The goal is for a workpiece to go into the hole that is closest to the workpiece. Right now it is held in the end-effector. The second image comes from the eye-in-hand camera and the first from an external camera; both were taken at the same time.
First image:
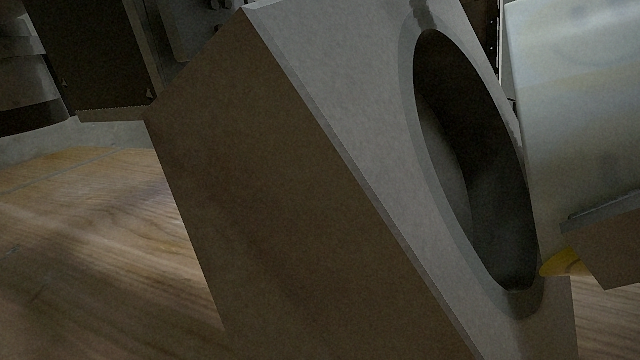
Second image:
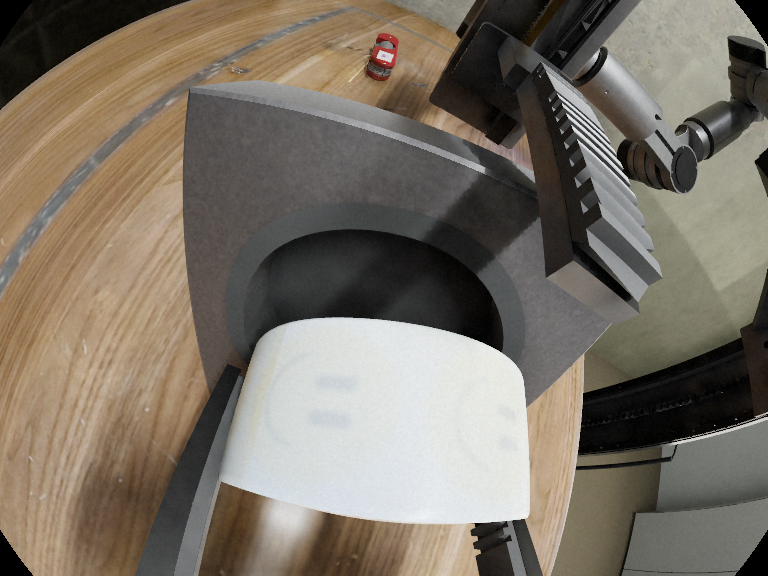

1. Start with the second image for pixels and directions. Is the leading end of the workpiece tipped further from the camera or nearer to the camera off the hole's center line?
nearer
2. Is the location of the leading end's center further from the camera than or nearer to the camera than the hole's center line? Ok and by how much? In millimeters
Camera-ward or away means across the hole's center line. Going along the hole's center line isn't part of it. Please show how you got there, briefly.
The second image: leading end at (383, 390), hole at (364, 352)
The first image: leading end at (521, 142), hole at (484, 153)
Let g be the gap along the axis, d the offset away from the second image's camera, and s the offset to the right in the second image
s ≈ 6.3 mm
In the second image it looks 8.5 mm out along the axis: 0.76 g + 0.65 d - 0.03 s = 8.5
In the first image it looks 0.4 mm across the axis (down is positive): 0.81 d - 0.59 s = 0.4
Solving: g = 7.1 mm, d = 5.1 mm
Final answer: 5.1 mm further
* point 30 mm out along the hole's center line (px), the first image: (638, 102)
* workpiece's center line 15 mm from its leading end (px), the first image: (595, 131)
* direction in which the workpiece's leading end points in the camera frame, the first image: [-0.85, 0.12, 0.52]
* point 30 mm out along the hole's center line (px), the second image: (340, 464)
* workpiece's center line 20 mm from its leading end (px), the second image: (372, 470)
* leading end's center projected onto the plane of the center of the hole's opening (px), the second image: (386, 368)
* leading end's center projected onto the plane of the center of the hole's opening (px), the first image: (493, 152)
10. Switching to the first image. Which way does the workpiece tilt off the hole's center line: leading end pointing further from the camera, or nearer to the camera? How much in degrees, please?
9° nearer
